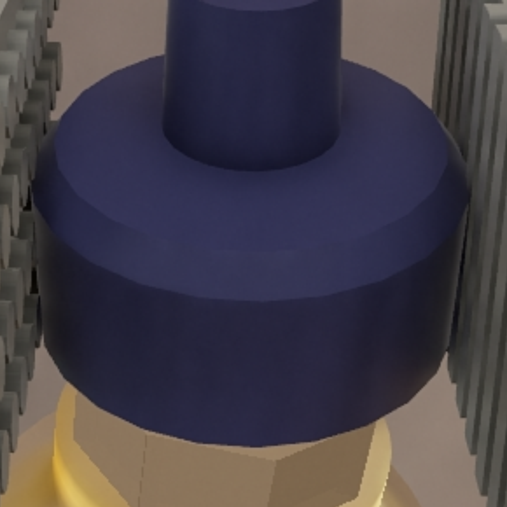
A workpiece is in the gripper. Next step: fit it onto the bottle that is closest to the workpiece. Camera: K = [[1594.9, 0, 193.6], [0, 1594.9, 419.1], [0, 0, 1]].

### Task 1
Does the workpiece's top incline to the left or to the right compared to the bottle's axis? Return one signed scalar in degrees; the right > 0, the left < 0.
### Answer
-6
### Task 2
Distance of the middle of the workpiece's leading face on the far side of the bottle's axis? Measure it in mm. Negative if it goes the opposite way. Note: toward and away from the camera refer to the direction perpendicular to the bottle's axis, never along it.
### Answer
0
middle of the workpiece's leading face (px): (245, 310)
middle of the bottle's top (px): (238, 349)
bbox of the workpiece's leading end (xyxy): [39, 197, 450, 447]
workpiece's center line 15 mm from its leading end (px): (252, 91)
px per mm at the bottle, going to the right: 16.1
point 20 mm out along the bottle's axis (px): (284, 65)
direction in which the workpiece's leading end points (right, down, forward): [0.00, 0.75, 0.66]
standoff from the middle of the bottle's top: 3 mm
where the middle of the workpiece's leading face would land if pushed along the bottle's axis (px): (238, 350)
